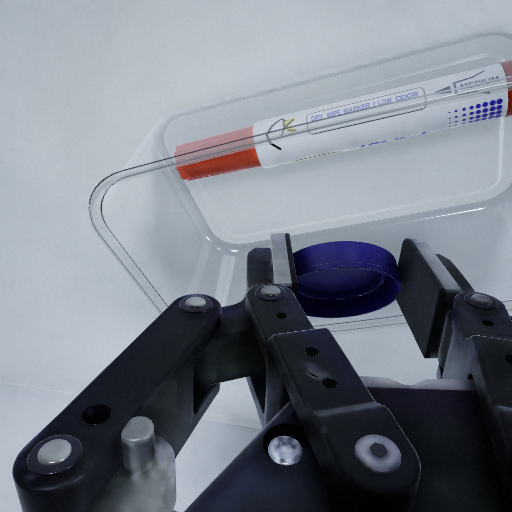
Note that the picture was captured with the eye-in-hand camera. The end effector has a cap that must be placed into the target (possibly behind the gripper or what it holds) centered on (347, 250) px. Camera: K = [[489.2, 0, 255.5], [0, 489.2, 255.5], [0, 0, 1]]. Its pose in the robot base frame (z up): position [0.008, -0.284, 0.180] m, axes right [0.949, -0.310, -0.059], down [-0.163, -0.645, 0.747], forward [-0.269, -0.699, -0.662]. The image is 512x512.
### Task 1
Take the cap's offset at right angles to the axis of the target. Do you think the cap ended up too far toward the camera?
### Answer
Yes

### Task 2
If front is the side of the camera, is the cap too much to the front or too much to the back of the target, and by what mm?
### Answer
Too much to the front, 5.1 mm.

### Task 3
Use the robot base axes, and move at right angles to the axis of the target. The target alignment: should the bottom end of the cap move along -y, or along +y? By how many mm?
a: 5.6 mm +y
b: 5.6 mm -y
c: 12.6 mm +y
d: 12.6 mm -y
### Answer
b

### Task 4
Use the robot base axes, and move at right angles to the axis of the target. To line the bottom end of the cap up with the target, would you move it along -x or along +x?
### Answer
+x

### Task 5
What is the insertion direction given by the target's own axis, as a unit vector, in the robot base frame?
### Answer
[0.00, 0.00, -1.00]

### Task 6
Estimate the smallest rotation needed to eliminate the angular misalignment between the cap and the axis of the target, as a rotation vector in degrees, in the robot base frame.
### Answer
[-13, 1, 0]

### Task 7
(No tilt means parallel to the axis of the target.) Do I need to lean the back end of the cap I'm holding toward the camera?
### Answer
Yes.

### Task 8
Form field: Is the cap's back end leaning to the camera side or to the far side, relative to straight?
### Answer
The back end leans 13° to the far side.
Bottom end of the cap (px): (336, 270)
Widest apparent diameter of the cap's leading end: 118 px
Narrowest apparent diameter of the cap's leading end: 54 px
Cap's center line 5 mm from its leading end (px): (337, 283)
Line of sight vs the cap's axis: 63°
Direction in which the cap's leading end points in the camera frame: [0.00, -0.87, 0.49]
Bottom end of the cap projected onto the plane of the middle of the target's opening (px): (334, 242)
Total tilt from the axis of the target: 13°
